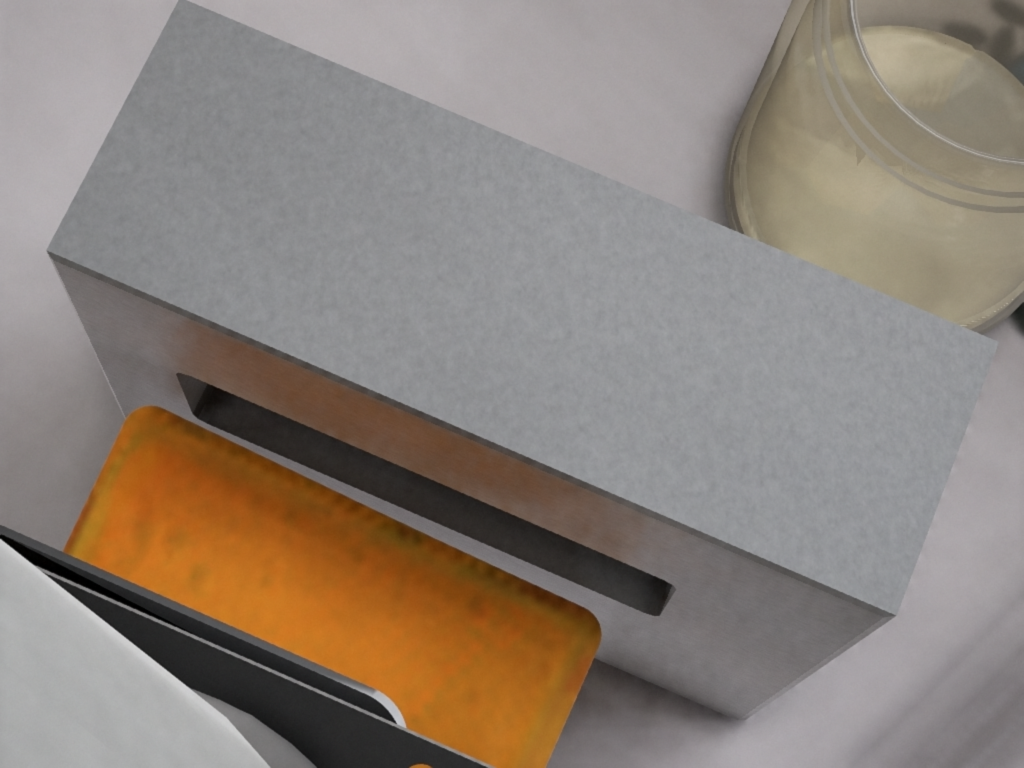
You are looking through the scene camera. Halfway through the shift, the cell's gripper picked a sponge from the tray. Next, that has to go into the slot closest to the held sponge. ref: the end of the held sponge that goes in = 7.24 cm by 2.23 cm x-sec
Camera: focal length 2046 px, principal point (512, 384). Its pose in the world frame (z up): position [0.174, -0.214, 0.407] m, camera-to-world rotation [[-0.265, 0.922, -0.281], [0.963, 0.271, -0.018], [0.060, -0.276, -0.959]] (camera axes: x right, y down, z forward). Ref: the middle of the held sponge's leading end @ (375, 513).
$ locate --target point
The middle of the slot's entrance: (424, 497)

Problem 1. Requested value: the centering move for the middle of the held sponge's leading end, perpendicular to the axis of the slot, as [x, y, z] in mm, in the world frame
[0.7, 5.3, -0.7]

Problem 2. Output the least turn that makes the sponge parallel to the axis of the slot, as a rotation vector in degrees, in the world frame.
[-1, -6, 1]

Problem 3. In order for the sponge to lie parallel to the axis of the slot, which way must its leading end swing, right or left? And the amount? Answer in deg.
Left, 1°

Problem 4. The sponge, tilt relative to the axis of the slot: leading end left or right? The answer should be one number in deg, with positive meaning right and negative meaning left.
1

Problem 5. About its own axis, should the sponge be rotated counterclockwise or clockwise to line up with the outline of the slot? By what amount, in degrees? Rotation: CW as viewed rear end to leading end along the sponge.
Counterclockwise, 2°
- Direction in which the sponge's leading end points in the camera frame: [0.42, -0.89, 0.17]

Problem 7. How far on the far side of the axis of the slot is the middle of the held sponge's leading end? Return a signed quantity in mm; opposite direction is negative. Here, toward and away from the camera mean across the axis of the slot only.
-0.2
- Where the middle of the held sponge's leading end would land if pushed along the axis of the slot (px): (389, 481)
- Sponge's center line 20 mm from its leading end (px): (313, 642)

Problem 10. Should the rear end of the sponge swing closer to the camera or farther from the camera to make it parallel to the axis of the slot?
Closer

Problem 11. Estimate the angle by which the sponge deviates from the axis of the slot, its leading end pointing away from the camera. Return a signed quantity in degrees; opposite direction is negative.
-6

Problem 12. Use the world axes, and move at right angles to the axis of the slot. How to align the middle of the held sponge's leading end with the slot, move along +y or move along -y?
+y
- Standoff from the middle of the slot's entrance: 5.0 mm

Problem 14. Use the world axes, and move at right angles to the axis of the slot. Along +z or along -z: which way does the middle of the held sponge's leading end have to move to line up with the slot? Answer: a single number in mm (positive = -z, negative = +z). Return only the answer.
0.7
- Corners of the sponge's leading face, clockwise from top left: (142, 397), (607, 613), (592, 621), (160, 420)
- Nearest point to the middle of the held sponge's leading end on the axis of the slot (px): (409, 529)
